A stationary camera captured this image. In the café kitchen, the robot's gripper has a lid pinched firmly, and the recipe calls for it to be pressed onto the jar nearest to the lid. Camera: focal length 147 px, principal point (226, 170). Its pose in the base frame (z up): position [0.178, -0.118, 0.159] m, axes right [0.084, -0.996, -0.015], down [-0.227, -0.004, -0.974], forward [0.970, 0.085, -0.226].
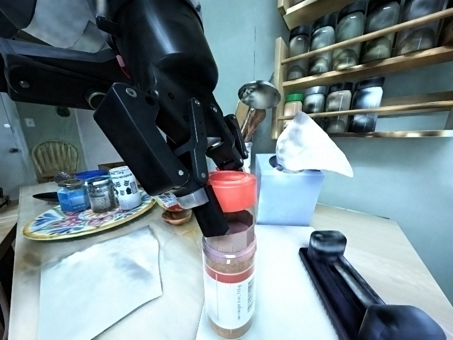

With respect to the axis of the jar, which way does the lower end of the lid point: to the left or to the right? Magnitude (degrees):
0 degrees

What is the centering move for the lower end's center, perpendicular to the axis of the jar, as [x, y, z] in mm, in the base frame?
[-0.7, -2.3, 0.0]

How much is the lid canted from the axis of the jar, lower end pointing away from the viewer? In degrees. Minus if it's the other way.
-1

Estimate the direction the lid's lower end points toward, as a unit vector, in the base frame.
[-0.01, 0.00, -1.00]

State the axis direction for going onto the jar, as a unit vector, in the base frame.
[0.00, 0.00, -1.00]

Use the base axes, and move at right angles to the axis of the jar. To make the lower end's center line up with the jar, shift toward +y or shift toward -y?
-y

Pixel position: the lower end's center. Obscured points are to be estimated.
(226, 197)

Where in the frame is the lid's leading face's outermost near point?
(226, 212)

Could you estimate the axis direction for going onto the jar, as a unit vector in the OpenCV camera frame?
[0.02, 0.97, 0.23]

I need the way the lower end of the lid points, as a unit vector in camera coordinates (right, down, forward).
[0.01, 0.98, 0.22]

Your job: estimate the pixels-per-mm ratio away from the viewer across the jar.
0.6

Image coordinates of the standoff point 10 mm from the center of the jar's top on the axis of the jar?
(228, 208)

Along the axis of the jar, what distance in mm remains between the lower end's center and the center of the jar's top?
20.8 mm

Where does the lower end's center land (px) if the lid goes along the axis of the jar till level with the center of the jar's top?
(226, 217)

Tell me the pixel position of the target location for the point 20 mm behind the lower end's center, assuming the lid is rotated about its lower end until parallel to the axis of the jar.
(225, 176)
